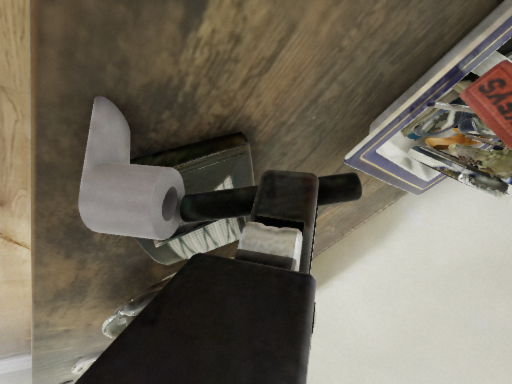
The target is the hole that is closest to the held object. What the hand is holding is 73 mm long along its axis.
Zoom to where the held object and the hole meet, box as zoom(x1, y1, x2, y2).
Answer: zoom(150, 120, 300, 270)
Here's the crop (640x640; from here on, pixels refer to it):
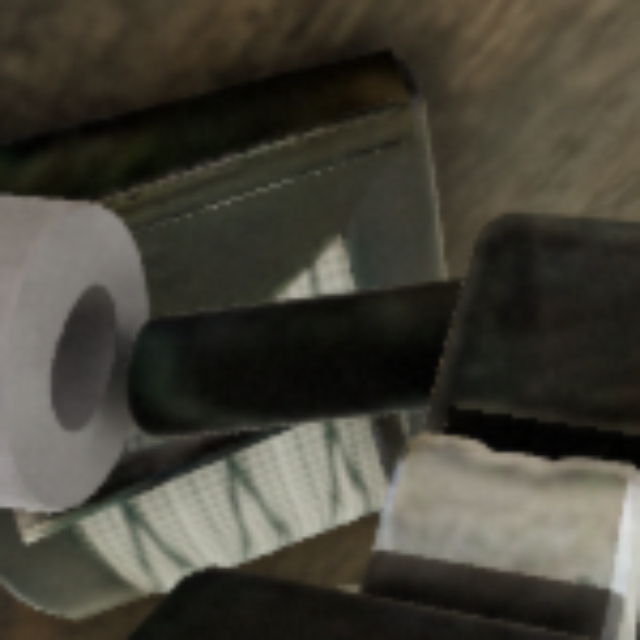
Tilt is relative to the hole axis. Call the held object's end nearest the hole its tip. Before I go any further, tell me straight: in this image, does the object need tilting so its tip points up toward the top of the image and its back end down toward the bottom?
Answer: Yes
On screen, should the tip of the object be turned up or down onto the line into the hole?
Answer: up
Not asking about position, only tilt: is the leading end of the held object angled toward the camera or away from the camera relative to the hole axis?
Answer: away
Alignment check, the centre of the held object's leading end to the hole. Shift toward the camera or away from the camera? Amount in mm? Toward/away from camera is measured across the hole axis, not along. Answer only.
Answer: toward, 9.0 mm
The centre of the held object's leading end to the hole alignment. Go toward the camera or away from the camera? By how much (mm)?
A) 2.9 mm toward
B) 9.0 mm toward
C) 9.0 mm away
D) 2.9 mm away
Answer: B
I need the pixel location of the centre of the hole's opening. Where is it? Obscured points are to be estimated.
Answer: [86, 357]
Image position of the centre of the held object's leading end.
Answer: [142, 379]
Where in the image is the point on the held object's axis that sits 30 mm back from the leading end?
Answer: [434, 341]
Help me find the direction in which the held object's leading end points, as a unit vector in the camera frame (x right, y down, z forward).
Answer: [-0.98, 0.13, 0.15]
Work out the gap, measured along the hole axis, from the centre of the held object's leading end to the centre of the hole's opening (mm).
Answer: 1.9 mm
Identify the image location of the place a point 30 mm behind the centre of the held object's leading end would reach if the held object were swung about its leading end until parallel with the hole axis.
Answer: [436, 410]
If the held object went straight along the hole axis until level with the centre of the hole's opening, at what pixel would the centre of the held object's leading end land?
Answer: [124, 377]
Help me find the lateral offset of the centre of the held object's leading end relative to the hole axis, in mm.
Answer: 9.1 mm
